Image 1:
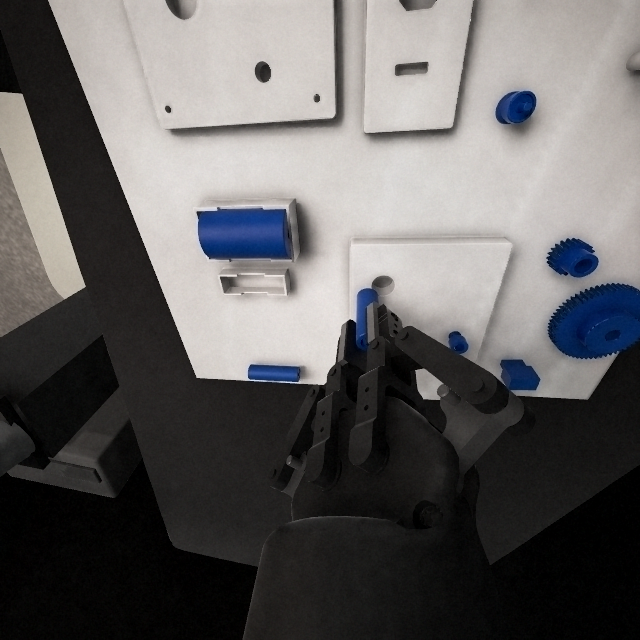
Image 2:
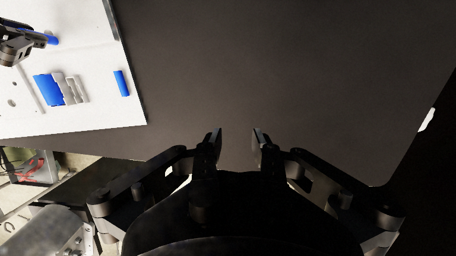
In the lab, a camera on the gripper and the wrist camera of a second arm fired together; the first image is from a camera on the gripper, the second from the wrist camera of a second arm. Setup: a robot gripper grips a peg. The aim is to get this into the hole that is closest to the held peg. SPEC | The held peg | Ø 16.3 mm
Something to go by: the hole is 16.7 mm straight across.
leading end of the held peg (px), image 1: [367, 296]
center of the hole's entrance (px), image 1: [383, 286]
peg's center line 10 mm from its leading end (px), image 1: [367, 304]
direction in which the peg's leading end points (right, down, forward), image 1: [0.10, -0.65, 0.75]
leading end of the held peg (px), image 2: [53, 40]
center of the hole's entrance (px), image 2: [48, 34]
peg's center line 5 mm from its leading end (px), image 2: [51, 40]
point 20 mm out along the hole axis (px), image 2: [35, 31]
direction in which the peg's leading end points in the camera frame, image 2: [-0.07, -0.32, 0.95]
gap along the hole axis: 2.8 mm
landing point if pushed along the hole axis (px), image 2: [55, 40]
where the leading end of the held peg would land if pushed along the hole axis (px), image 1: [367, 295]
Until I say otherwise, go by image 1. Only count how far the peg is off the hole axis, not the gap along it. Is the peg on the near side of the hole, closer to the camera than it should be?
No
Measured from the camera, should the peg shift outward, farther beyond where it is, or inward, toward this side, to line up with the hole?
Inward
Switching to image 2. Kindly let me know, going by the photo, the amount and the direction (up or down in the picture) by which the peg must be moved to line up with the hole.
Up, 8.6 mm
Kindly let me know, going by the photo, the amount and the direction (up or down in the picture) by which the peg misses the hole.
Down, 8.6 mm
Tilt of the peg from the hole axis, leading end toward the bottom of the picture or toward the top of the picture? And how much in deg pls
3 deg down
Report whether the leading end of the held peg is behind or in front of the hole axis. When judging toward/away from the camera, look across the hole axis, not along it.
in front
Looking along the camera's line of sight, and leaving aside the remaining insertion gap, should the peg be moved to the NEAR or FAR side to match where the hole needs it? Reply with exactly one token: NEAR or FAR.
FAR
